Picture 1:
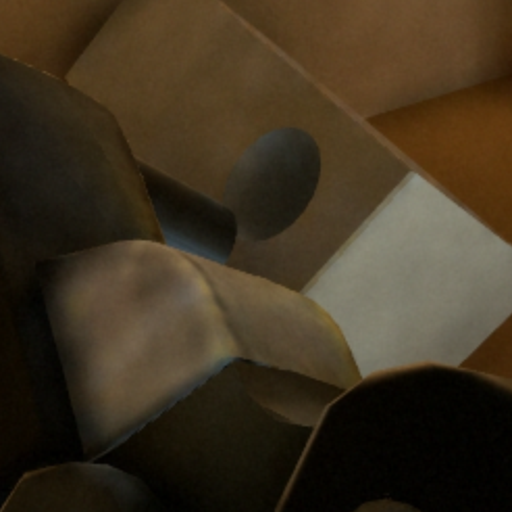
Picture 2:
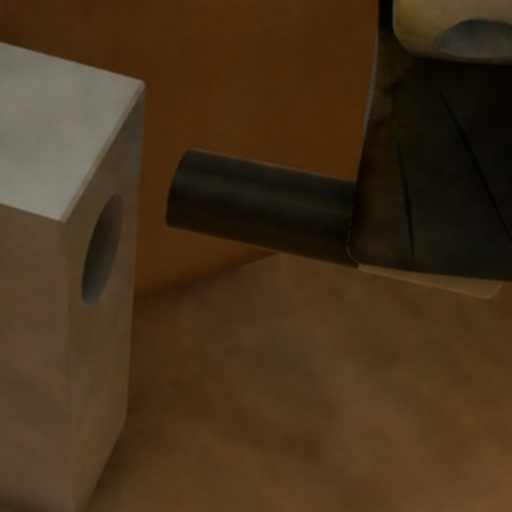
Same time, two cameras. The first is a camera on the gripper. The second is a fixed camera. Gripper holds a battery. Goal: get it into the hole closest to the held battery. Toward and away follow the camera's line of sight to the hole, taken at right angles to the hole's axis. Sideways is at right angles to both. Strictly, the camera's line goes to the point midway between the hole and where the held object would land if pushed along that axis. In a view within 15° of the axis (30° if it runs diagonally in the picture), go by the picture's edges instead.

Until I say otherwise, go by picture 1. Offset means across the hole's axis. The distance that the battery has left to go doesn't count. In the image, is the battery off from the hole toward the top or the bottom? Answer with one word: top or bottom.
bottom
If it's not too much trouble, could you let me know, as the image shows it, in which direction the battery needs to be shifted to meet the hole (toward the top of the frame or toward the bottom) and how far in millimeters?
Toward the top of the frame, 10.3 mm
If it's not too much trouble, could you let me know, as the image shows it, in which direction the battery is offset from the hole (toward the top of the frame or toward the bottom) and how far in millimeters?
Toward the bottom of the frame, 10.3 mm
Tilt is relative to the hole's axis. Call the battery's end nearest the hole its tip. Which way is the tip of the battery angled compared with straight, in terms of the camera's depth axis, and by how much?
Away from the camera, 3.9°
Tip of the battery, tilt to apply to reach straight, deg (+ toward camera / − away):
3.9°
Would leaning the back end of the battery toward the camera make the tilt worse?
Yes
